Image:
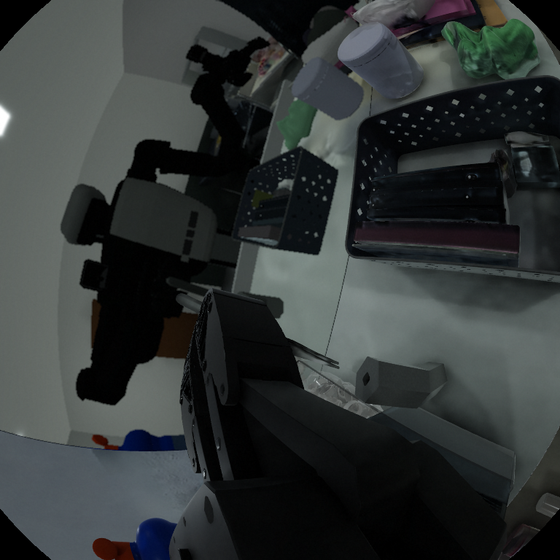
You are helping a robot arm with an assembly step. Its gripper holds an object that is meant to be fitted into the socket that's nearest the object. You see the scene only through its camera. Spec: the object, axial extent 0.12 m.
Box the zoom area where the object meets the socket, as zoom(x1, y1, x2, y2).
zoom(290, 330, 390, 430)
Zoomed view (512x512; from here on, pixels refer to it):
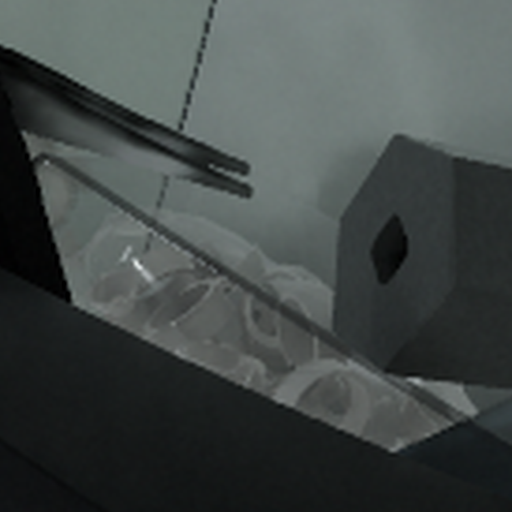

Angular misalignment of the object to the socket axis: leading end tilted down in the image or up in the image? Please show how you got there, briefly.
Leading end at [249, 181]
30 mm back along its center line: [50, 106]
If it were straight, that would be at [42, 132]
The difference has a component of 27.3 px up in the image
At about 7.59 px/mm, that's 27.3 / 7.59 = 3.6 mm
Its tail end leans asin(3.6 / 30) = 7° that way, so its leading end points down in the image
=> Down

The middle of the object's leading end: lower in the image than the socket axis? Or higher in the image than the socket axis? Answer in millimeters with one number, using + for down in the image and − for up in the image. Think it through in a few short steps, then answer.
Leading end at [249, 181], socket at [389, 249]
Gap along the axis ≈ 19.1 mm
Pushed straight in, it lands at [369, 206]
Its miss has a component of 38.9 px up in the image
Scale that way ≈ 7.19 px/mm
Offset = 38.9 / 7.19 = 5.4 mm
=> -5.4

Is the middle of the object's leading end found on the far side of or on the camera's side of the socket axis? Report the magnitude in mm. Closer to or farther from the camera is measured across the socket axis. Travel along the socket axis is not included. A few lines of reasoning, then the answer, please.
Leading end at [249, 181], socket at [389, 249]
Gap along the axis ≈ 19.1 mm
Pushed straight in, it lands at [369, 206]
Its miss has a component of 29.8 px away from the camera
Scale that way ≈ 3.45 px/mm
Offset = 29.8 / 3.45 = 8.6 mm
=> 8.6 mm to the far side

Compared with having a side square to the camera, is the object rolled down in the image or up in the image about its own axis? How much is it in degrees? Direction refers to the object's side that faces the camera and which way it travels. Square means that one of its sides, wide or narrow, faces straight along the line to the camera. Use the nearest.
Hard to tell from this view: probably between 11 degrees down and 48 degrees down. A closer look or another angle would help.

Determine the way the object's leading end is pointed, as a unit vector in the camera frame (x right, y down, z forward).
[0.91, 0.40, 0.05]

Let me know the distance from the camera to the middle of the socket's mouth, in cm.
17.9 cm

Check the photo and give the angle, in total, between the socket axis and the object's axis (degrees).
7
